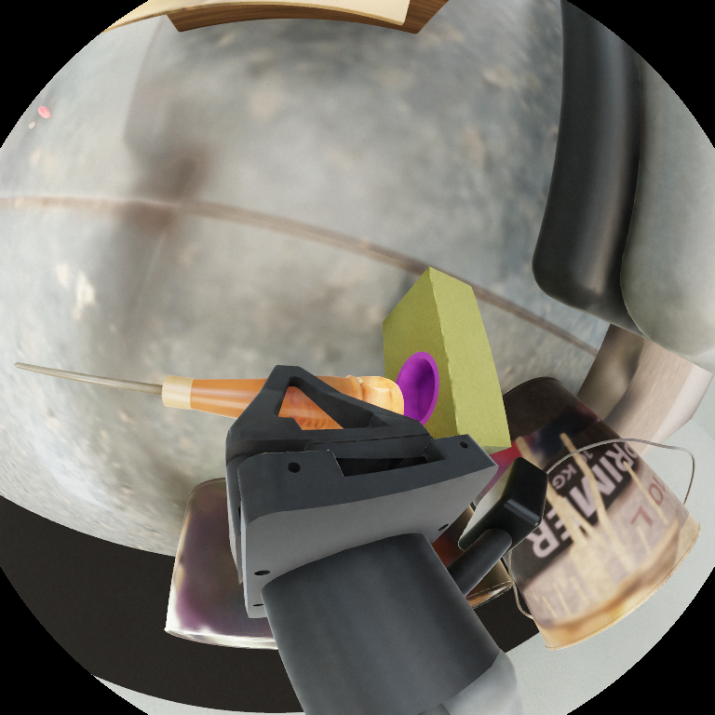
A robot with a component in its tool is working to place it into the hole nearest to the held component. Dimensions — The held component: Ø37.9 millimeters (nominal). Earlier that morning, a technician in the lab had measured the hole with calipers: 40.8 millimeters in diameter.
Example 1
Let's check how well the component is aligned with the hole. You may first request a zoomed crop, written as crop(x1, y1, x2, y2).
crop(140, 160, 540, 560)
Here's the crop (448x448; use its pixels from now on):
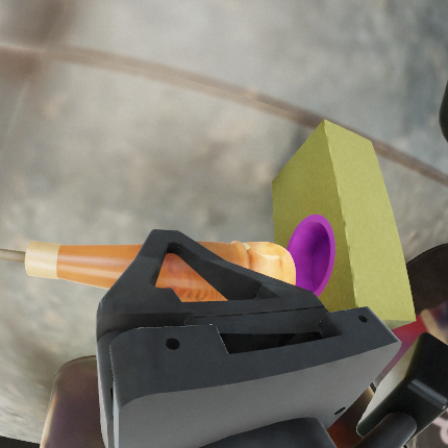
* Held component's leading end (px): (282, 278)
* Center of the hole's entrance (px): (306, 259)
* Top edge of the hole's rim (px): (313, 221)
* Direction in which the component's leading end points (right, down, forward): [0.92, 0.11, 0.37]
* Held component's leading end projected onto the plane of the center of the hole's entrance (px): (293, 280)
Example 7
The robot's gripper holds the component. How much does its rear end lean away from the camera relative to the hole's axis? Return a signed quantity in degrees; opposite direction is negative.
-1
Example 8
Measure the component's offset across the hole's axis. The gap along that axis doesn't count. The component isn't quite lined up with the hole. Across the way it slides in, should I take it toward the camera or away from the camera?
toward
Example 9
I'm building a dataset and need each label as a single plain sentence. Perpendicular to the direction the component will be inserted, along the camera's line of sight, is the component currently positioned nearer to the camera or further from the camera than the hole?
It is positioned further from the camera.
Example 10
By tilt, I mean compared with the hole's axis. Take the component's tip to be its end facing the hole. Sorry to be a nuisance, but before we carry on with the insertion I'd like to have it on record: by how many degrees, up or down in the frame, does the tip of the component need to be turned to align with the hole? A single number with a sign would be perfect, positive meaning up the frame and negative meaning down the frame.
-7°
